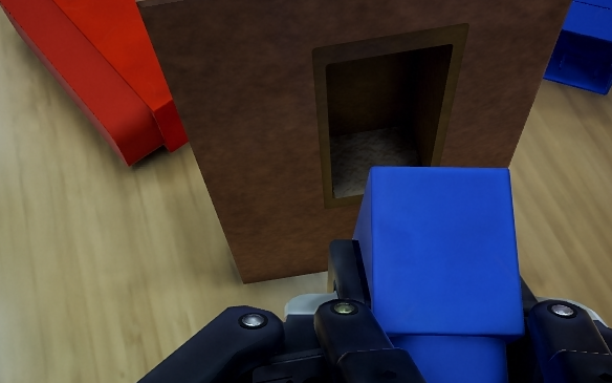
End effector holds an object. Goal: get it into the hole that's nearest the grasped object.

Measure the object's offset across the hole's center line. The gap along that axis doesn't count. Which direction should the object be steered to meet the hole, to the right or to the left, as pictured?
It should be steered to the left.
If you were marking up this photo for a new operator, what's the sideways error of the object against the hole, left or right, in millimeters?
Right, 2.7 mm
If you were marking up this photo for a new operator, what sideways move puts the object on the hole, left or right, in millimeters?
Left, 2.7 mm
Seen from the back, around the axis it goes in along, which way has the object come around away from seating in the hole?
Clockwise
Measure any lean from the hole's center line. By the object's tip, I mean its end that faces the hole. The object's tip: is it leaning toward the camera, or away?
toward
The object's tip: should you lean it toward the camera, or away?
away
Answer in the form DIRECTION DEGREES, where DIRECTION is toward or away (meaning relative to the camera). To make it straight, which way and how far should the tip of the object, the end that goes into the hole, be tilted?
away 6.9
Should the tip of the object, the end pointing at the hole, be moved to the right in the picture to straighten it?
No
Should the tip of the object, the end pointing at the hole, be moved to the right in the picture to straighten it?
No
